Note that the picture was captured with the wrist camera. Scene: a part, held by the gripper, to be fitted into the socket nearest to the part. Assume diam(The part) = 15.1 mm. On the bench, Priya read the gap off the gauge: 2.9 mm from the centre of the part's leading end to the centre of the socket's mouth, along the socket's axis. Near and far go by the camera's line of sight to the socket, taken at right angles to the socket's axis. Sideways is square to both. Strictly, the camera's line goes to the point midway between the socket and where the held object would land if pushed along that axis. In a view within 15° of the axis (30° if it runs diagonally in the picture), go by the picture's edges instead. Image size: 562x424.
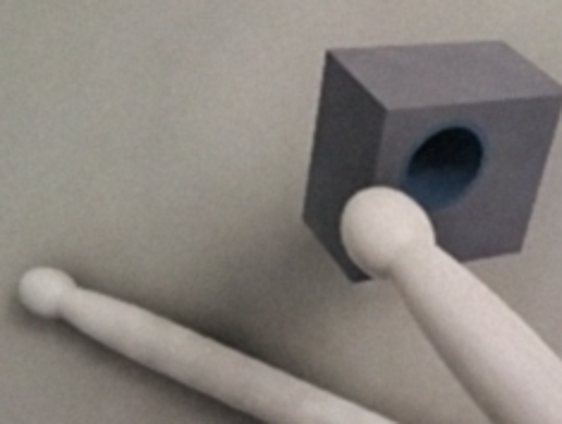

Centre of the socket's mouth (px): (444, 166)
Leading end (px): (358, 202)
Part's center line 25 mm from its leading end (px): (435, 289)
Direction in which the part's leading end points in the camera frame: [-0.57, -0.62, 0.54]
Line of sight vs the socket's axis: 45.7°
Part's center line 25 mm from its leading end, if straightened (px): (427, 281)
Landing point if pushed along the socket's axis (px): (351, 193)
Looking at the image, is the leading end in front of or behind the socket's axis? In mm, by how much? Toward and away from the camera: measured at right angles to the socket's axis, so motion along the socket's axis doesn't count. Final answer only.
11 mm in front
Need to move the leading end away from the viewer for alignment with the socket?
Yes
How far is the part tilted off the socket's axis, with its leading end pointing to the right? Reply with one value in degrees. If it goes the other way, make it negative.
0.0
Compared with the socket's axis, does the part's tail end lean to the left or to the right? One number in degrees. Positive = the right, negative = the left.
0.0
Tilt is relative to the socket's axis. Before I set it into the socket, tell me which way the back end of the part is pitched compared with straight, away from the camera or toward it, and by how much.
Away from the camera by 7.1°
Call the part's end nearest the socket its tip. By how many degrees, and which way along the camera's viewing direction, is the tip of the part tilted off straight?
7.1° toward the camera
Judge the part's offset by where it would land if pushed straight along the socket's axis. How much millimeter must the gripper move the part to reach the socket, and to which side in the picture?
16 mm to the right
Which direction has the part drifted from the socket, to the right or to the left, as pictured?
It has drifted to the left.
